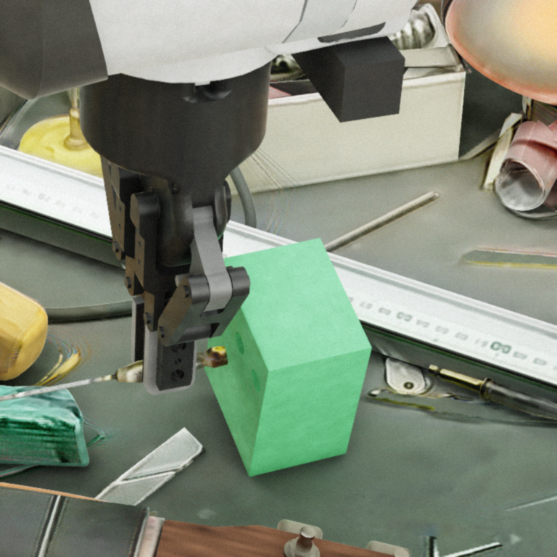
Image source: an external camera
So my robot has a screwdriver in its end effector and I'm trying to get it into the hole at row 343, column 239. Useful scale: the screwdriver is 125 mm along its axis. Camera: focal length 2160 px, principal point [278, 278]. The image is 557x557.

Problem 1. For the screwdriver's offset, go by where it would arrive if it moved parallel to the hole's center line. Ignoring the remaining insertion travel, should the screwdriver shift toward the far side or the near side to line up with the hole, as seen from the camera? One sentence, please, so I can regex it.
It should shift toward the near side.

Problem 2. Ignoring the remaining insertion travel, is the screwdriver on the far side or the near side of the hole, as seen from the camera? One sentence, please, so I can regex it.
It is on the far side.

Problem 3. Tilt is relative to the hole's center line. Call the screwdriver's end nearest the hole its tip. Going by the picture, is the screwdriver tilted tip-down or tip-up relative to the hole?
tip-down

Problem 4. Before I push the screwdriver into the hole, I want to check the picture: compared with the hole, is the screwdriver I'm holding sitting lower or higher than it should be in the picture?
lower

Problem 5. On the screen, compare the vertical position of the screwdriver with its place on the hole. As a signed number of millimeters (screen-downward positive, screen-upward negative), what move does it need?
-4 mm
